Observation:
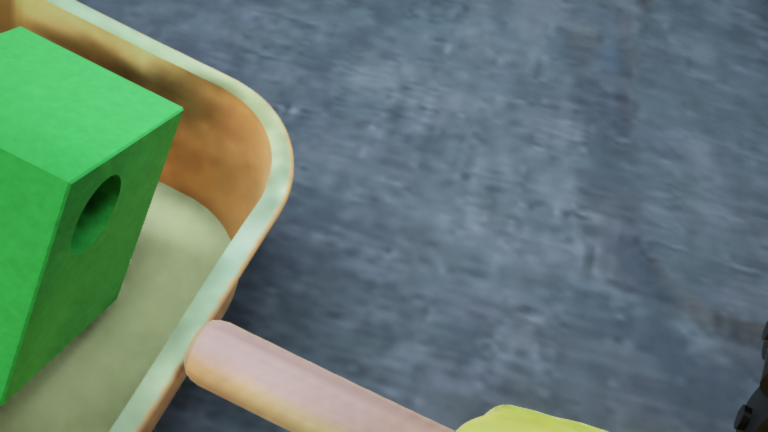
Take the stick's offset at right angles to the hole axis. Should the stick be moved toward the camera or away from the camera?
away from the camera
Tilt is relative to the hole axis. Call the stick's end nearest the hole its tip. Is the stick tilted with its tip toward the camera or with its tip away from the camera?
It's tilted 3° with its tip away from the camera.
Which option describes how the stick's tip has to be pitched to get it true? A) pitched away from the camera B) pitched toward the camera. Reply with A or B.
B
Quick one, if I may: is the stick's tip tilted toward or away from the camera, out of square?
Away
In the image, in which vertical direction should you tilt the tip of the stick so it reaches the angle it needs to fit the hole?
Up
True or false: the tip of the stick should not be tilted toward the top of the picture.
False
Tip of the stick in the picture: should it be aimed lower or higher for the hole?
higher
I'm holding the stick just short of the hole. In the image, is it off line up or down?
down
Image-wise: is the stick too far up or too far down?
Too far down
